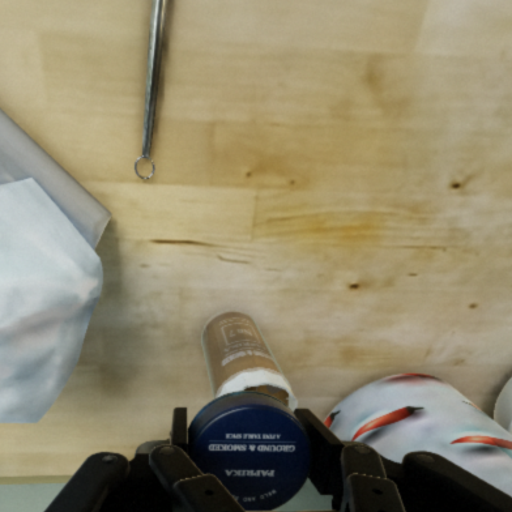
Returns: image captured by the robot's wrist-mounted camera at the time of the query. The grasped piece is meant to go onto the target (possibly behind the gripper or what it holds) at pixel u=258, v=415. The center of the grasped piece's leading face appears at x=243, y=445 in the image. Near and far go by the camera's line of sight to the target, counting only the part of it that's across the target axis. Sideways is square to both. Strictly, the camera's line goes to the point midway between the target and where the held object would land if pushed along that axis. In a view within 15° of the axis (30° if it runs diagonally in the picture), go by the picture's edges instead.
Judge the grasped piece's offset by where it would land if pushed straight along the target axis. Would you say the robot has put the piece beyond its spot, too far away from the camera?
No

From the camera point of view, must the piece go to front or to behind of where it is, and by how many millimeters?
To behind, 24.6 mm

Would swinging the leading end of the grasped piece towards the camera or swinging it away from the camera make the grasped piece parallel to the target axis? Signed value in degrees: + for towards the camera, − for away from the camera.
16

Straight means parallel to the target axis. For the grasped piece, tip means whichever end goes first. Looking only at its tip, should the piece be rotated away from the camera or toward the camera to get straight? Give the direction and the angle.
Toward the camera, 16°
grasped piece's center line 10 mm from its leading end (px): x=247, y=456
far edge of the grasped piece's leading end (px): x=261, y=491
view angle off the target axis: 41°
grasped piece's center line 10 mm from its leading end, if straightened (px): x=248, y=462
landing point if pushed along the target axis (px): x=226, y=389
